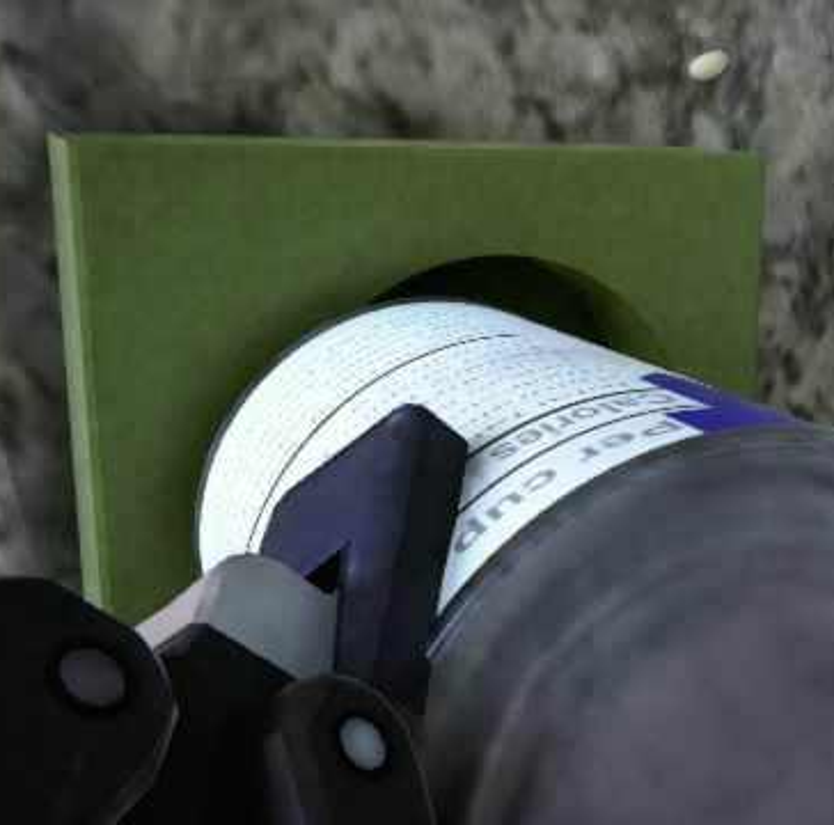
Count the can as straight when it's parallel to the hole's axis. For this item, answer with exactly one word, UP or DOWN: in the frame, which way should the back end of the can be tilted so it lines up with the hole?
DOWN
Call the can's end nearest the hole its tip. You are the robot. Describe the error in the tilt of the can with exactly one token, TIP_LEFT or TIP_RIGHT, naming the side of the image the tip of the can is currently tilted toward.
TIP_RIGHT
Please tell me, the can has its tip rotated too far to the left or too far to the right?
Too far to the right.
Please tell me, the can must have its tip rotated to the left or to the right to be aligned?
To the left.
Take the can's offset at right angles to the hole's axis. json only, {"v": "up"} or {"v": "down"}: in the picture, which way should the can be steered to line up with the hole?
{"v": "up"}
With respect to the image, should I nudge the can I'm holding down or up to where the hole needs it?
up
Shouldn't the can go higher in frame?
Yes
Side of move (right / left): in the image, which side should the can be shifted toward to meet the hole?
Right
